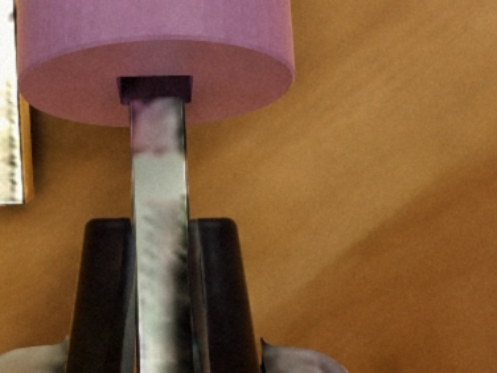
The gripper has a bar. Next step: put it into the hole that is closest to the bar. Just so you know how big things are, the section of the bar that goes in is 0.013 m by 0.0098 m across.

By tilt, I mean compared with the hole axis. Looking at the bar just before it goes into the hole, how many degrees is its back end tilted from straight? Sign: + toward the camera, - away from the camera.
+2.0°
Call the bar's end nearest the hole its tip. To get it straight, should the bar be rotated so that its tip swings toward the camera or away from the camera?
Toward the camera
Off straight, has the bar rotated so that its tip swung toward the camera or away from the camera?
Away from the camera
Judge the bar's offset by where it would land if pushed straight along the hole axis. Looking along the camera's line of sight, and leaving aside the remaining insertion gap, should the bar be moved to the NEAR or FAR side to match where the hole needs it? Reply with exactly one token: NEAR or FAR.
NEAR
